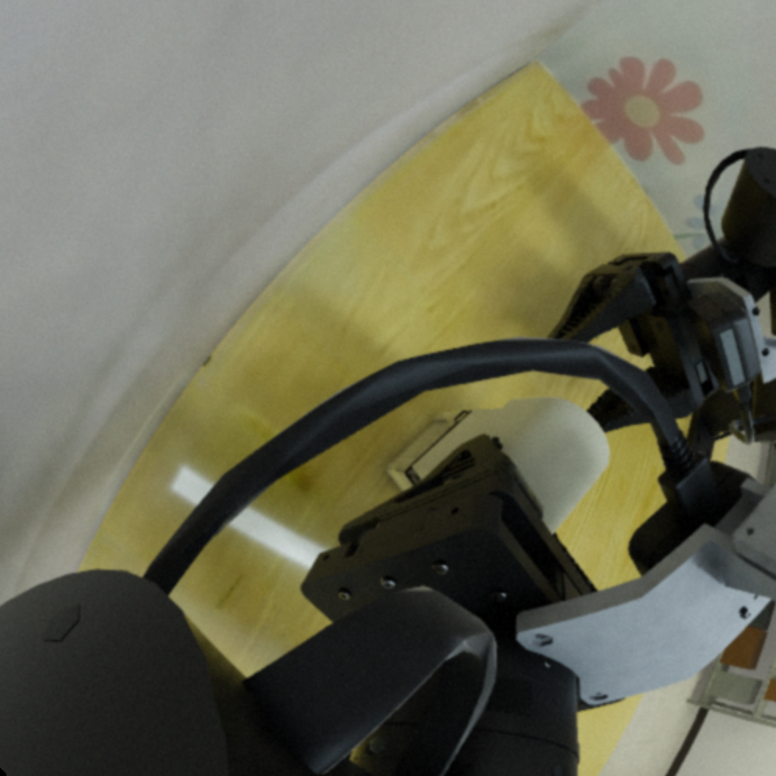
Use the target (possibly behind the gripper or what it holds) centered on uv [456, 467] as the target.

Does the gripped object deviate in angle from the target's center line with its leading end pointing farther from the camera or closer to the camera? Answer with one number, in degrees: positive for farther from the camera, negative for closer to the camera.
2

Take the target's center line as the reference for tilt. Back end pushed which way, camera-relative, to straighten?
Away from the camera.

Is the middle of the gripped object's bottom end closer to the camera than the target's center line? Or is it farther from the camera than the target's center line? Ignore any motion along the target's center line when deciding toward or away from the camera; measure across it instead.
Closer

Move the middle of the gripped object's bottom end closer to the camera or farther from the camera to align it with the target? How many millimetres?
Farther, 4 mm

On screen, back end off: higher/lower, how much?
Lower, 2°

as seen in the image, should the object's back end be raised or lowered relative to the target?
it should be raised.
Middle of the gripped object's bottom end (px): (465, 469)
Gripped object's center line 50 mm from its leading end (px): (522, 479)
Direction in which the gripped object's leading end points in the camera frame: [-0.53, 0.08, 0.85]
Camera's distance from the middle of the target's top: 25.1 cm
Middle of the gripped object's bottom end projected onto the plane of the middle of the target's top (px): (450, 467)
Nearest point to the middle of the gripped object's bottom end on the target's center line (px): (472, 469)
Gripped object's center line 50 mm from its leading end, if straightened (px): (526, 477)
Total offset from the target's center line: 5 mm
